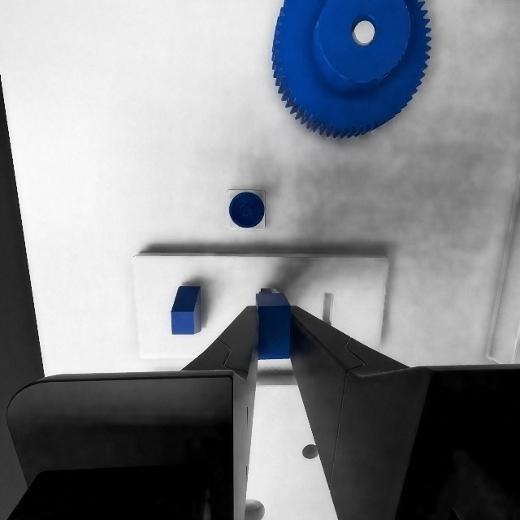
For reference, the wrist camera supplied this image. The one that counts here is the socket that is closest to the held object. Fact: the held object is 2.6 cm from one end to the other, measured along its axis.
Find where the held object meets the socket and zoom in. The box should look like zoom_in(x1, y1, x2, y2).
zoom_in(220, 270, 320, 370)
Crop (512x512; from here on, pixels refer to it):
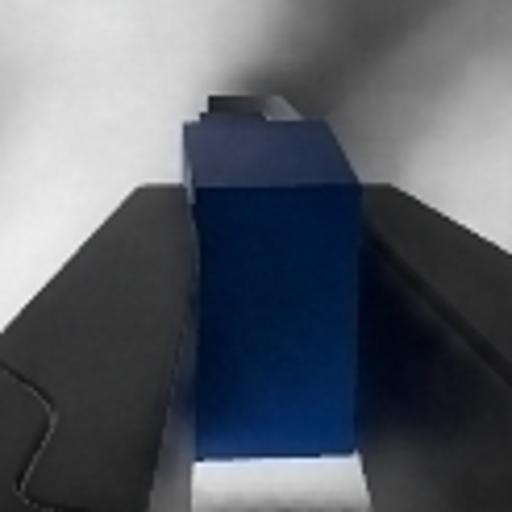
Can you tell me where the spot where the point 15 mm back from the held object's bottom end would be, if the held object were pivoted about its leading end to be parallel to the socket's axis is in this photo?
[256, 268]
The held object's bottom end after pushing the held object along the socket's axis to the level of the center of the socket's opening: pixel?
[241, 194]
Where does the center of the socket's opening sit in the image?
[262, 194]
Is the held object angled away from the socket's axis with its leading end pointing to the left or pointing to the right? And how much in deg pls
1° left
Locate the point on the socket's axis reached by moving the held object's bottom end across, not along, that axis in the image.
[263, 199]
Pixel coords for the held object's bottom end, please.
[242, 200]
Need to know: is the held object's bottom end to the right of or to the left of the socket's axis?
Left
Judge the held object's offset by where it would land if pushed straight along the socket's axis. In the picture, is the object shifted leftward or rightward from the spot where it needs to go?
It's shifted leftward.
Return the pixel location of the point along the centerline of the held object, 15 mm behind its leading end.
[259, 264]
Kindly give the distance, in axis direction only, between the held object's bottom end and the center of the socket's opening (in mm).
1
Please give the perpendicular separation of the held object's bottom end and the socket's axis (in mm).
2
